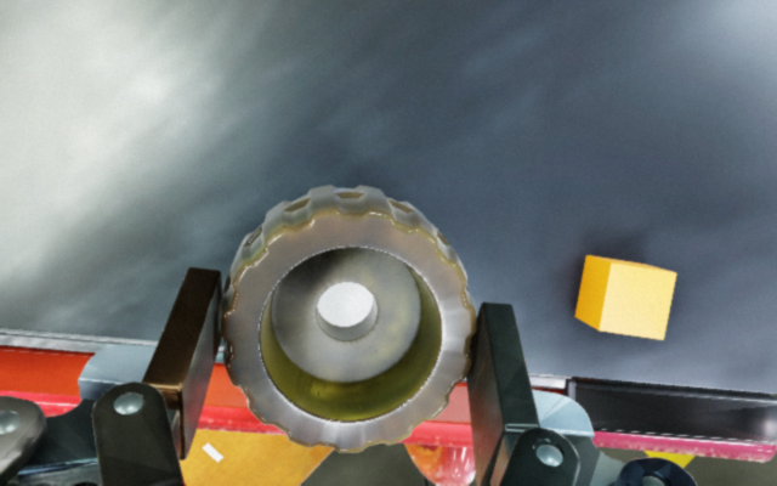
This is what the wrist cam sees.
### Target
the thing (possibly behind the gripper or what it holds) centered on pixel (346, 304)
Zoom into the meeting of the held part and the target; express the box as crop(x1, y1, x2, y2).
crop(200, 140, 510, 450)
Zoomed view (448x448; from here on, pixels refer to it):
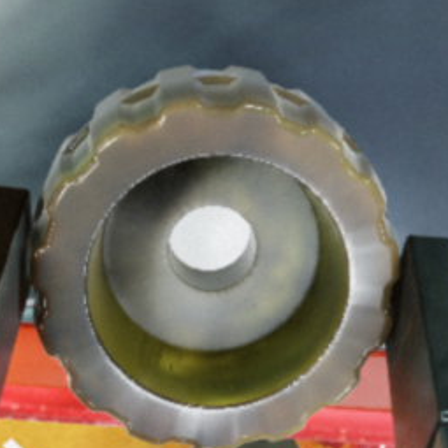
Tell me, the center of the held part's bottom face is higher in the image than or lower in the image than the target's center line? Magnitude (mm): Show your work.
Leading end at [208, 229], target at [211, 238]
Gap along the axis ≈ 3.2 mm
Pushed straight on, it lands at [207, 226]
Its miss has a component of 12.4 px toward the top of the picture
Scale that way ≈ 5.21 px/mm
Offset = 12.4 / 5.21 = 2.4 mm
So: Higher, 2.4 mm
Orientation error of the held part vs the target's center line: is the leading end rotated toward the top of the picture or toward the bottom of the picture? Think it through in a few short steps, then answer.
Leading end at [208, 229]
30 mm back along its center line: [218, 281]
If it were straight, that would be at [219, 266]
The difference has a component of 14.6 px toward the bottom of the picture
At about 6.27 px/mm, that's 14.6 / 6.27 = 2.3 mm
Its rear end leans asin(2.3 / 30) = 4° that way, so its leading end points toward the top of the picture
So: Up
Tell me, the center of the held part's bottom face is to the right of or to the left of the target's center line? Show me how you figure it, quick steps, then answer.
Leading end at [208, 229], target at [211, 238]
Gap along the axis ≈ 3.2 mm
Pushed straight on, it lands at [207, 226]
Its miss has a component of 3.2 px to the left
Scale that way ≈ 5.3 px/mm
Offset = 3.2 / 5.3 = 0.6 mm
So: Left
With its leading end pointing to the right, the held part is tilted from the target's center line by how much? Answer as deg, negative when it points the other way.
0
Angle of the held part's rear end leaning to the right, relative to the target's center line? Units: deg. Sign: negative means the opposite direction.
0
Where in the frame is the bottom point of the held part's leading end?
[209, 385]
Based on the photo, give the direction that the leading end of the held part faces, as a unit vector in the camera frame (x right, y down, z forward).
[-0.11, -0.19, 0.97]
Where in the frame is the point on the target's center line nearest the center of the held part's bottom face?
[212, 241]
